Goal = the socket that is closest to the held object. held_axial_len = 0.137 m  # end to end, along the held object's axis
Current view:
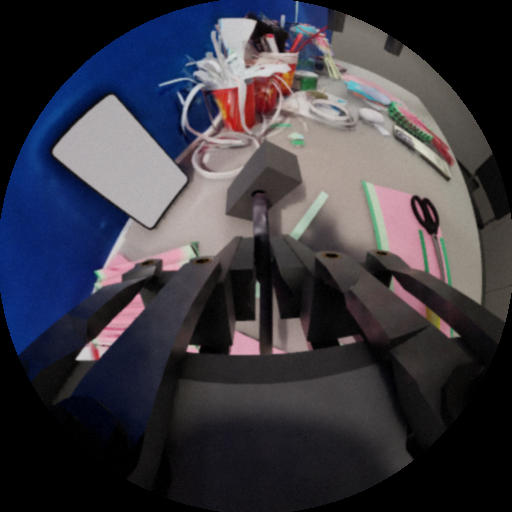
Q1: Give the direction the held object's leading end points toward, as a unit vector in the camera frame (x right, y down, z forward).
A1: [-0.03, -0.95, 0.31]

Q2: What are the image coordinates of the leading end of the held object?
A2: x=259, y=196

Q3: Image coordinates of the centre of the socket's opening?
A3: x=259, y=195

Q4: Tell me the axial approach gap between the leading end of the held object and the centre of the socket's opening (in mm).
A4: 1 mm

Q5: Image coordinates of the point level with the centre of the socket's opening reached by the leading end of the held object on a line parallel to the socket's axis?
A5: x=259, y=195

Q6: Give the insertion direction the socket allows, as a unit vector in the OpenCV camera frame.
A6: [-0.02, -0.96, 0.29]

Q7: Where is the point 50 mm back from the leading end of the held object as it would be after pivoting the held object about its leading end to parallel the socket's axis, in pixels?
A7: x=261, y=259

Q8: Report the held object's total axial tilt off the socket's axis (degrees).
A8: 1°
